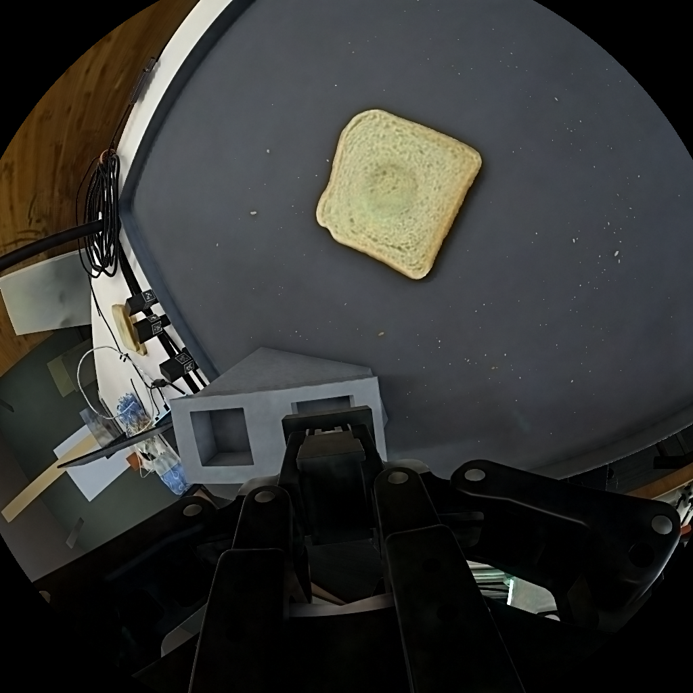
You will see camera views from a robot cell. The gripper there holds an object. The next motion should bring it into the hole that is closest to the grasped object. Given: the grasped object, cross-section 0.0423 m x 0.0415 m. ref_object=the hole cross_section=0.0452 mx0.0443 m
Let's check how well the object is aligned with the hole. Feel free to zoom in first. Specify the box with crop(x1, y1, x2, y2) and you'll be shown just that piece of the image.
crop(270, 360, 470, 560)
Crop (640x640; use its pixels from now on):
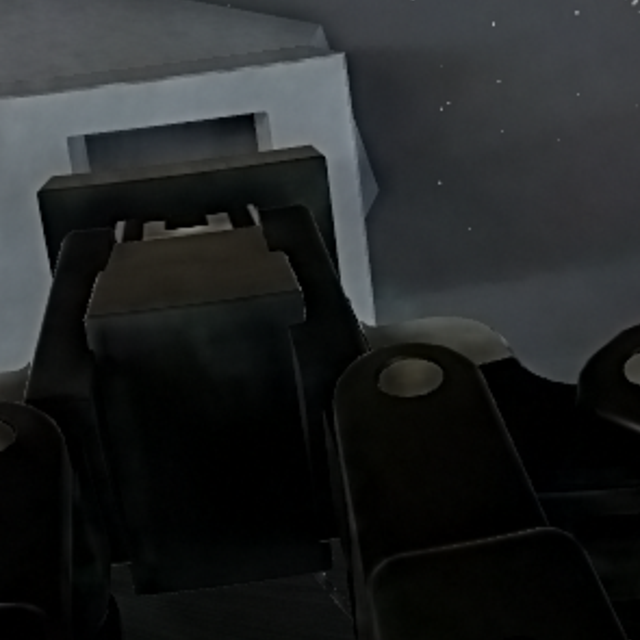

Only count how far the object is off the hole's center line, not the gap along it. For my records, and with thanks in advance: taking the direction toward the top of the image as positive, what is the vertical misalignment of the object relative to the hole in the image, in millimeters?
+2.5 mm

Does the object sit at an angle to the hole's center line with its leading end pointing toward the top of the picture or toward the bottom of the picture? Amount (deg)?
down, 1°

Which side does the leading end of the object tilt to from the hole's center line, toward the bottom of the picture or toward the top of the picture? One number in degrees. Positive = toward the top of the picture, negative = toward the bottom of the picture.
-1

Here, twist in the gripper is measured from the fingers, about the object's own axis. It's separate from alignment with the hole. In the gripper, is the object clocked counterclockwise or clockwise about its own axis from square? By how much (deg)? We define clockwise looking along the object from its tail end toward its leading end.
0°

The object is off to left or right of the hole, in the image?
Right

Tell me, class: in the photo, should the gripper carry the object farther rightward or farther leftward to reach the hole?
It should carry it farther leftward.
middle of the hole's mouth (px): [181, 221]
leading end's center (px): [199, 285]
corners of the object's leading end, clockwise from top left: [51, 175], [314, 142], [341, 380], [91, 412]
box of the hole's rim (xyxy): [66, 110, 293, 324]
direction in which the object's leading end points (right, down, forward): [-0.08, 0.09, 0.99]
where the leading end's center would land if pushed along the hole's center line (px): [188, 210]
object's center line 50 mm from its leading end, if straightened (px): [220, 424]
